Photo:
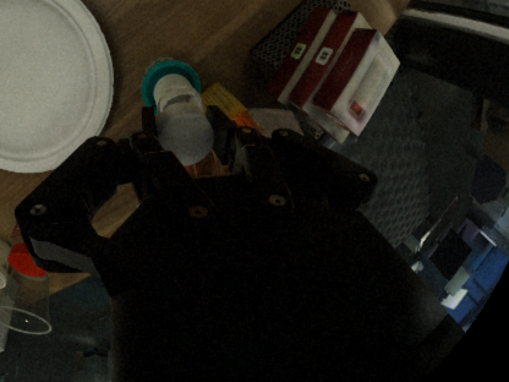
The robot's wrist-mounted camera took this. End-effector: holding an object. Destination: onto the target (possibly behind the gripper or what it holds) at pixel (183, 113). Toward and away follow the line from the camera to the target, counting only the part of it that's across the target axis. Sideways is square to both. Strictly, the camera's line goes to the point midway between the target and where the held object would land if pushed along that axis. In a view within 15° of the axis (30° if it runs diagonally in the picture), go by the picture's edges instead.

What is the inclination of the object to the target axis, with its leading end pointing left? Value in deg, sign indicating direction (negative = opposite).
0
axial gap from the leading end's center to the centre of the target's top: 19.6 mm
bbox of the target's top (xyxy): [161, 93, 203, 133]
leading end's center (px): x=180, y=127
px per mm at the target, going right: 1.5
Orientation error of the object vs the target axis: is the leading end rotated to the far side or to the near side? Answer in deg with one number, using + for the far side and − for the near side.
1
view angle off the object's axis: 27°
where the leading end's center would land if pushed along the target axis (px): x=175, y=114
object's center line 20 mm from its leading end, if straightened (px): x=187, y=142
